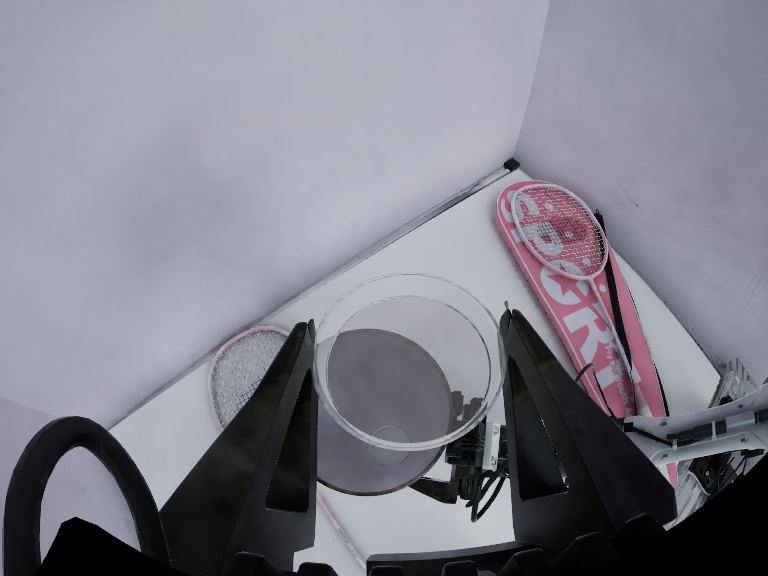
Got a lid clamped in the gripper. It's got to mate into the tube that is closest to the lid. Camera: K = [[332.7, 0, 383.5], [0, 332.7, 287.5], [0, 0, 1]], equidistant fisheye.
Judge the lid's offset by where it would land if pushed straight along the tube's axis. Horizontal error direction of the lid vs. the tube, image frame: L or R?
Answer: R

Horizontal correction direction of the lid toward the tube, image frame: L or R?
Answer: L

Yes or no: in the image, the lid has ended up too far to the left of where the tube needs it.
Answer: No

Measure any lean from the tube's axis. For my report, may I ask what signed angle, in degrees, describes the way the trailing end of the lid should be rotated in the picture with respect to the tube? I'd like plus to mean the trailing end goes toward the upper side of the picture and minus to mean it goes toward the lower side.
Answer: -6°

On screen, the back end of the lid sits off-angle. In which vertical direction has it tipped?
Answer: Up

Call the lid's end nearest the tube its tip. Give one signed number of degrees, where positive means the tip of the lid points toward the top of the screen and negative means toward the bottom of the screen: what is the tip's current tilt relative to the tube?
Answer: -6

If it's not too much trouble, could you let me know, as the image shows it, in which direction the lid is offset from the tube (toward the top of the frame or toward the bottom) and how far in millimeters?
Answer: Toward the top of the frame, 15 mm

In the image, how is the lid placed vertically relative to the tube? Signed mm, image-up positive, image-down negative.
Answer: +15 mm

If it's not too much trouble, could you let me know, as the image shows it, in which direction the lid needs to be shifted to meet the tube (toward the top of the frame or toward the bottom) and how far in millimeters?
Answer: Toward the bottom of the frame, 15 mm
